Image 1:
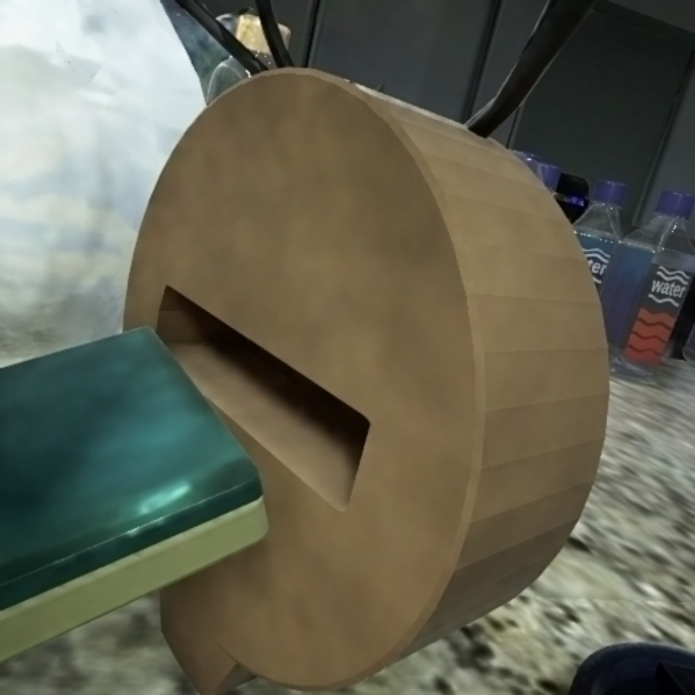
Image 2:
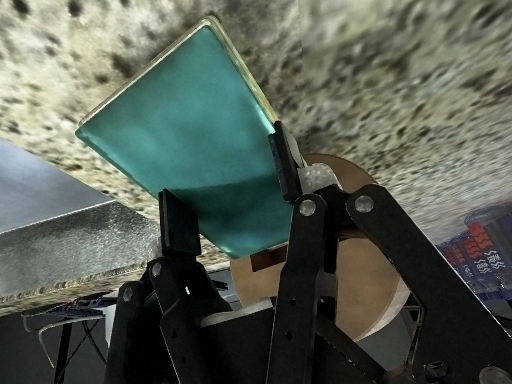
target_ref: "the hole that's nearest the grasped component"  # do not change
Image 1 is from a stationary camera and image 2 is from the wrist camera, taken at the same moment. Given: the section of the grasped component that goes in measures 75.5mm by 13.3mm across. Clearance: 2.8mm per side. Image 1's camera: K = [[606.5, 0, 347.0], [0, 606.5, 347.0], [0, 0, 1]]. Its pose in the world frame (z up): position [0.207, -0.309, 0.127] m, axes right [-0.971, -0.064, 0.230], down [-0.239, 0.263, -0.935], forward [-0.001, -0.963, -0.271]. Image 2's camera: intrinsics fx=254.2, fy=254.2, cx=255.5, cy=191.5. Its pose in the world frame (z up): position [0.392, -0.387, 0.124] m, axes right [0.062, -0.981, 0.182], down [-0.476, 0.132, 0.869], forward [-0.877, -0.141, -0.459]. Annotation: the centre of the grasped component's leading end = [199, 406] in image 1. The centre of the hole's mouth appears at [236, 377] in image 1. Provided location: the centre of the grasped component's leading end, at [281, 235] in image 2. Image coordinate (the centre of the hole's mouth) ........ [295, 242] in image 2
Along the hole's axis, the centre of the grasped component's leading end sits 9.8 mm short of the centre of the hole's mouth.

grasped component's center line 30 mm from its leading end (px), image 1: [42, 462]
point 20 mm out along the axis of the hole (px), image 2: [277, 239]
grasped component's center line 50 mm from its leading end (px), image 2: [236, 188]
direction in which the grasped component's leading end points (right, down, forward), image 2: [0.54, 0.61, 0.57]
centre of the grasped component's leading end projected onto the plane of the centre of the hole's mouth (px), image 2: [289, 237]
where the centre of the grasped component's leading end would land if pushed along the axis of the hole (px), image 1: [240, 402]
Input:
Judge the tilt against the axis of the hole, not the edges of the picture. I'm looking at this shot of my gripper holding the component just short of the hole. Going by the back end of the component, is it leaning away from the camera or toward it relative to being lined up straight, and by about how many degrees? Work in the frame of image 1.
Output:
Away from the camera, 18°
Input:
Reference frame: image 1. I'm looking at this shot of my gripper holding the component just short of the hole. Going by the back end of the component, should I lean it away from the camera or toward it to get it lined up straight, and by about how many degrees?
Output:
Toward the camera, 18°
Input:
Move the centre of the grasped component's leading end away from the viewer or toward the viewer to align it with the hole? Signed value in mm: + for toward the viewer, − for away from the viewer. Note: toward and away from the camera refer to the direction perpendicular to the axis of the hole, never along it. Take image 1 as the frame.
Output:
-0.8
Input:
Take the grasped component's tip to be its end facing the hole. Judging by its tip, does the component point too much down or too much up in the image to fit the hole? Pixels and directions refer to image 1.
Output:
up
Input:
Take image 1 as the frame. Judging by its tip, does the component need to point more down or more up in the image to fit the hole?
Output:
down
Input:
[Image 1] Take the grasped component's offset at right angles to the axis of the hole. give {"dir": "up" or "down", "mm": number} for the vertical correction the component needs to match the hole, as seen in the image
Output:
{"dir": "up", "mm": 5.6}
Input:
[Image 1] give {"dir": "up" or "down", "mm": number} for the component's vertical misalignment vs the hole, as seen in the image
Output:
{"dir": "down", "mm": 5.6}
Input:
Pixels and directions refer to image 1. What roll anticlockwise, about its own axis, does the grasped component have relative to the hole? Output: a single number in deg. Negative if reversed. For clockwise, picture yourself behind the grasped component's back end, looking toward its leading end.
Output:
+3
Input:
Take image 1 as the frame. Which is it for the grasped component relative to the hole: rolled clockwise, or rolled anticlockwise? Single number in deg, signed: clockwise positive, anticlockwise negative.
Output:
-3
